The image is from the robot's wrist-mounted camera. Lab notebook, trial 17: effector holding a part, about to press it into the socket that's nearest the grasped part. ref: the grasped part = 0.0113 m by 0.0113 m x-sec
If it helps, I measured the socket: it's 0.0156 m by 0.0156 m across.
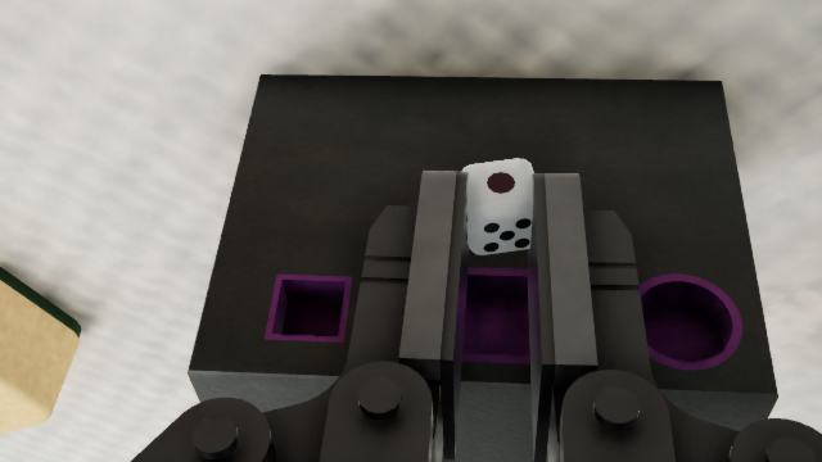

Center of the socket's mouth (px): [493, 313]
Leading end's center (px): [499, 229]
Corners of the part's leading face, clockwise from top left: [459, 207], [527, 198], [541, 252], [470, 261]
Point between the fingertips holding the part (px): [498, 248]
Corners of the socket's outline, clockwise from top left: [448, 273], [540, 276], [541, 356], [443, 352]
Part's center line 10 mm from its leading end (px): [500, 188]
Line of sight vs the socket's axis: 34°
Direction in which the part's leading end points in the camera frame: [0.05, 0.61, 0.79]
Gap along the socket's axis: 16 mm
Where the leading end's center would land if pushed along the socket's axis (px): [497, 287]
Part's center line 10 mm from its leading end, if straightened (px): [501, 187]
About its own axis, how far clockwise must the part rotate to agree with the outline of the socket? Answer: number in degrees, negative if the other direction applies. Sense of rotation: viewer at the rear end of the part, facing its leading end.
+12
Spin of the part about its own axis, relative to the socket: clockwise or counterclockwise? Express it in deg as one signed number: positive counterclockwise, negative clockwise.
+12
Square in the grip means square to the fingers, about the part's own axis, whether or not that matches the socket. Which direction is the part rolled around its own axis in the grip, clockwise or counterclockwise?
Counterclockwise
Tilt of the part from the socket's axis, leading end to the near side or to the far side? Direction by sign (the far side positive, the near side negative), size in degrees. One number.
0
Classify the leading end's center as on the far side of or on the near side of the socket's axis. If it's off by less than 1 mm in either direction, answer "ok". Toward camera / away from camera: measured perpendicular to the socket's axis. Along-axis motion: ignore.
Far side
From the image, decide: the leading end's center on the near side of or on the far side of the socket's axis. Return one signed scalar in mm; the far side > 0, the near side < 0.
+5
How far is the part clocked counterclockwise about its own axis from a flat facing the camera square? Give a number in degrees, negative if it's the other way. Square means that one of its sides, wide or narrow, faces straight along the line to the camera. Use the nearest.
+12
